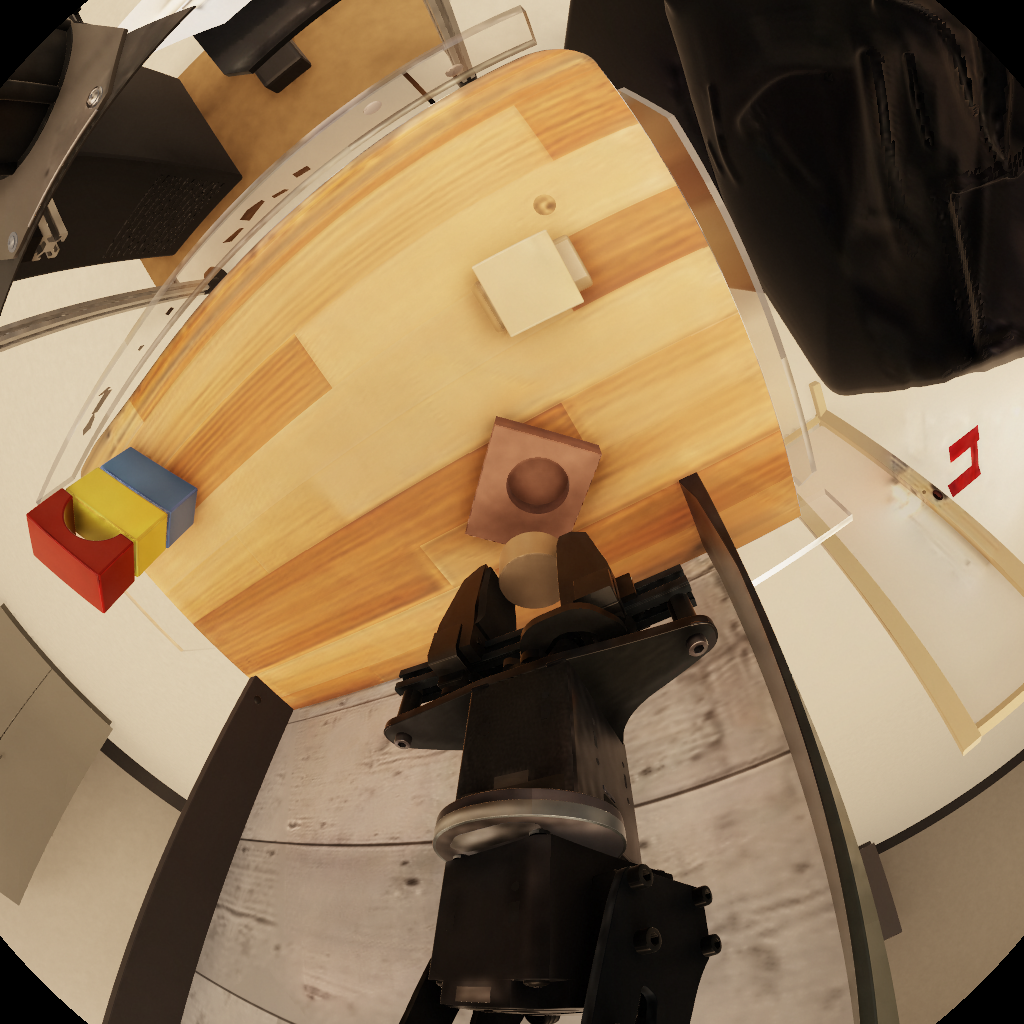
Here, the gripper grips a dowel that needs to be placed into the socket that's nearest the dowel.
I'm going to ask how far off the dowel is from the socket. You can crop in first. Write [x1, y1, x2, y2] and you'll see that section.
[460, 400, 660, 600]
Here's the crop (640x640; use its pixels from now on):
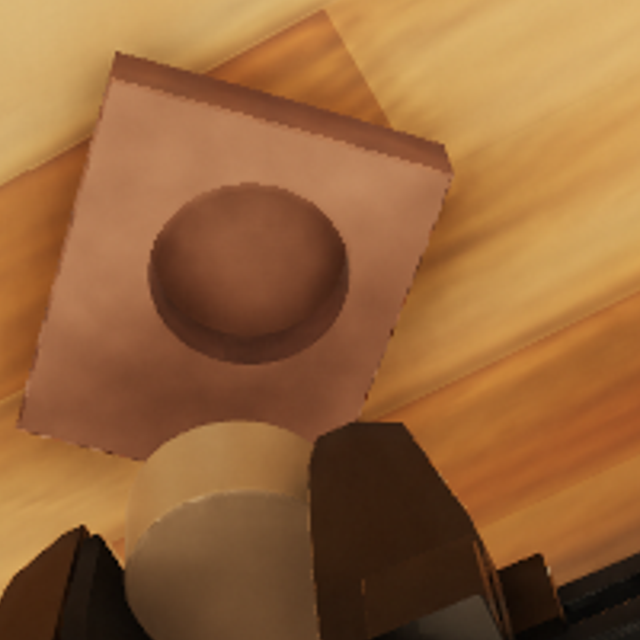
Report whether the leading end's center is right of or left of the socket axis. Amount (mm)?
left, 1.6 mm
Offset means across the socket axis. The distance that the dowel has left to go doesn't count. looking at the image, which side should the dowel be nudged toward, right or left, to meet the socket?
right
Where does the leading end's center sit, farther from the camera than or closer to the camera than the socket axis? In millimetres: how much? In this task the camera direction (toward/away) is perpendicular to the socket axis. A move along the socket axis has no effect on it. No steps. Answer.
farther, 16.0 mm
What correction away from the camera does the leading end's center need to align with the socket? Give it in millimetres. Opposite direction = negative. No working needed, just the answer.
-16.0
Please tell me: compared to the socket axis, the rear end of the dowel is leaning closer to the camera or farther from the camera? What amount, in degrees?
farther, 1 deg
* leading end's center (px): [235, 510]
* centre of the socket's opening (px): [249, 276]
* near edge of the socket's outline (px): [249, 183]
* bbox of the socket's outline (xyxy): [148, 183, 349, 364]
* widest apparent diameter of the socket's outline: 201 px
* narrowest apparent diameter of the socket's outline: 180 px
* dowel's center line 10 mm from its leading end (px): [239, 561]
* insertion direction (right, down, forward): [0.05, -0.49, 0.87]
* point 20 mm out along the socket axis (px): [249, 348]
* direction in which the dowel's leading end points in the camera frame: [-0.01, -0.51, 0.86]
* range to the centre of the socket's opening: 20.0 cm
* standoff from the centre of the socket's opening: 32.2 mm
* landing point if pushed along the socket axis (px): [237, 378]
